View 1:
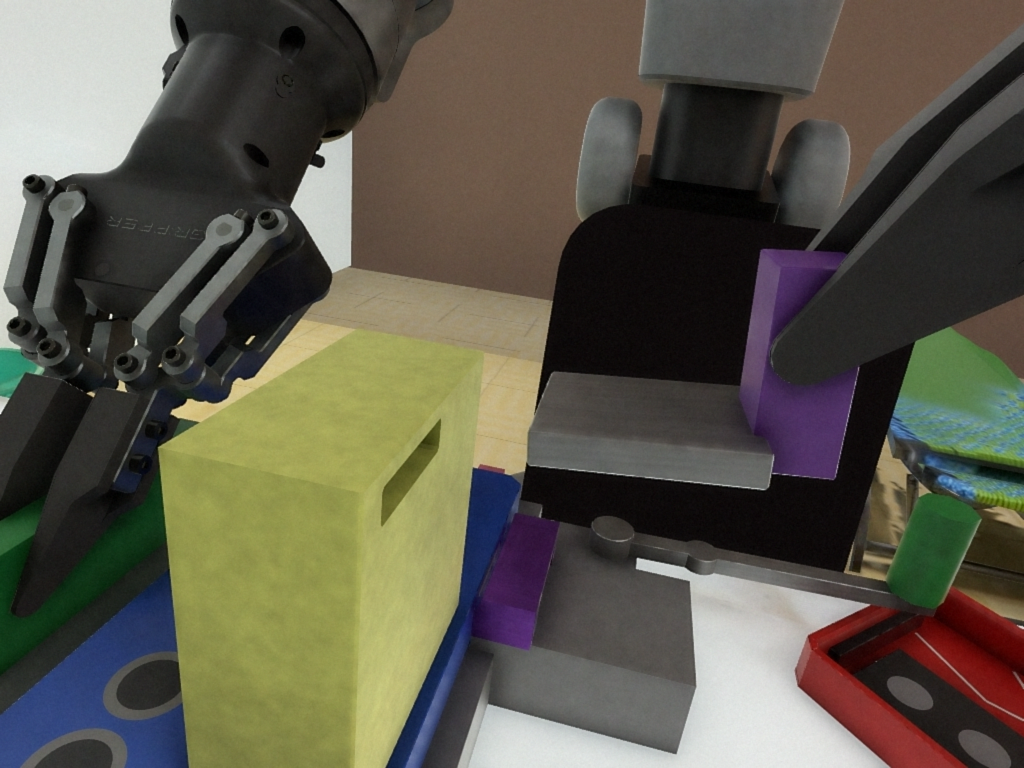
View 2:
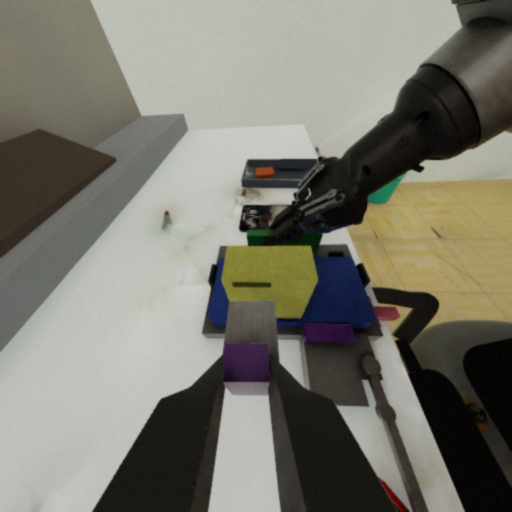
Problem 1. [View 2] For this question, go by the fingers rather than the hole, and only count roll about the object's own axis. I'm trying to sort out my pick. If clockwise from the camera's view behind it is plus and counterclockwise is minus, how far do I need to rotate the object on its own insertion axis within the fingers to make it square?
5.5°
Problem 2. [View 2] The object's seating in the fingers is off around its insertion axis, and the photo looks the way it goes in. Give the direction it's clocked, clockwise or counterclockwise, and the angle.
counterclockwise, 5.5°
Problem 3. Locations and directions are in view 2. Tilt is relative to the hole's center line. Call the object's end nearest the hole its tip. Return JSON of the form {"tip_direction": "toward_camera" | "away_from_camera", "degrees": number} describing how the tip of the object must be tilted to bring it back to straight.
{"tip_direction": "toward_camera", "degrees": 5.8}
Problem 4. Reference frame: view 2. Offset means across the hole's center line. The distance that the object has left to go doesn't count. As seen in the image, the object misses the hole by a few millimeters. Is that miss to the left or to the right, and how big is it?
To the right, 0.9 mm
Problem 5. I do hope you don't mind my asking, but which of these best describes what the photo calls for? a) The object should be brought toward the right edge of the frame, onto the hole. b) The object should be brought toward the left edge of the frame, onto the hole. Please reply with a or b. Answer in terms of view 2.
b
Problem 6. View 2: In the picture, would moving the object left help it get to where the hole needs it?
Yes
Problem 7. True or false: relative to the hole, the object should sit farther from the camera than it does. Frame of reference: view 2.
True
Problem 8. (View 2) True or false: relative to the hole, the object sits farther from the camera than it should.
False
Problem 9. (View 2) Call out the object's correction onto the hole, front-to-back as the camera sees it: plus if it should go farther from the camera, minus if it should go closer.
+13.8 mm
